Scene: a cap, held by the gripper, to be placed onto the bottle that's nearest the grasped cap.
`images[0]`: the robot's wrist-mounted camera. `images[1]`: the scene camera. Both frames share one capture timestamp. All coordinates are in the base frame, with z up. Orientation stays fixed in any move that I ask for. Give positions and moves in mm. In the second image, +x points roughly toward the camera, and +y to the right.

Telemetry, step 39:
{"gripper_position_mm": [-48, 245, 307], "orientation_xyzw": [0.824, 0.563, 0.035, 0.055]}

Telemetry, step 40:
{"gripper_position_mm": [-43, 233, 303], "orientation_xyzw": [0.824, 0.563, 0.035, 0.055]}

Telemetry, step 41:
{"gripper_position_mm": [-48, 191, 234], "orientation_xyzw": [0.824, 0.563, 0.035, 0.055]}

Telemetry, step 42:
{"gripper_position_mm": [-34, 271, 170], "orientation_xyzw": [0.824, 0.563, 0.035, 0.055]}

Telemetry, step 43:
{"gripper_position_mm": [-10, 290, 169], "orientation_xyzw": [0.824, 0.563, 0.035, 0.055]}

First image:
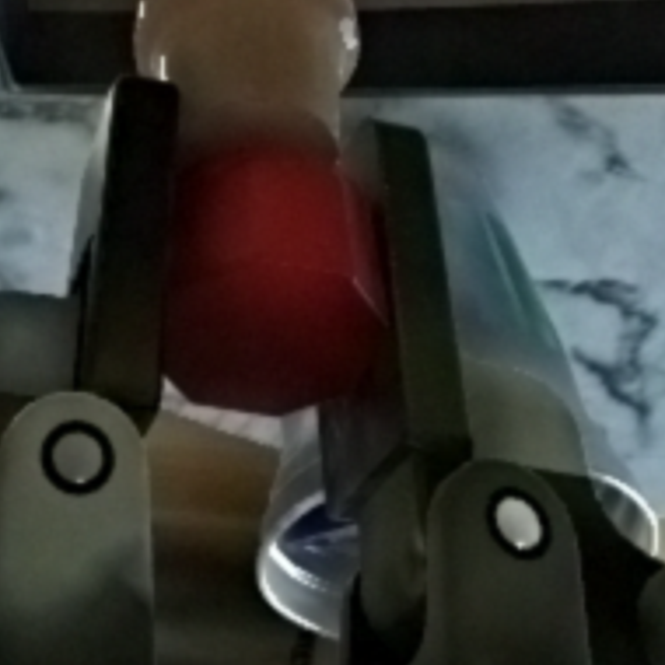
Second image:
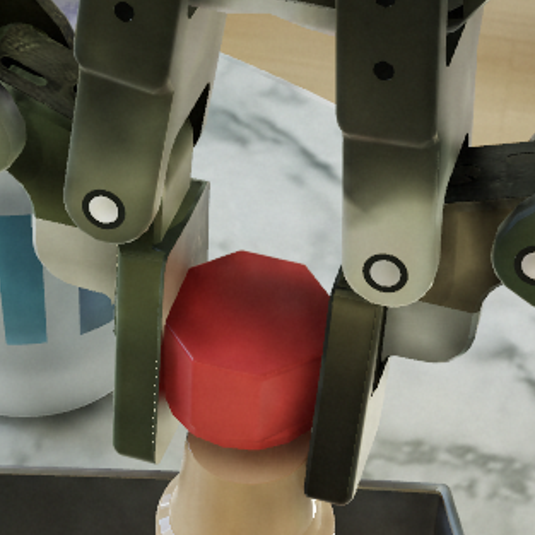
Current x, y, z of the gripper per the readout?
[-10, 290, 169]
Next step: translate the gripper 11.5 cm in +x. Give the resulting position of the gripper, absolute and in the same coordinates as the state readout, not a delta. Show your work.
Now at [-10, 290, 169]
Move by [115, 0, 0]
x: -10 + 115 = 105
y: 290 + 0 = 290
z: 169 + 0 = 169
So: [105, 290, 169]
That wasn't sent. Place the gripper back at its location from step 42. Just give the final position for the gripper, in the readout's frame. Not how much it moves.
[-34, 271, 170]
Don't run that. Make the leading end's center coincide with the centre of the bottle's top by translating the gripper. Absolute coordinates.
[-2, 290, 167]
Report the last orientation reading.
[0.824, 0.563, 0.035, 0.055]
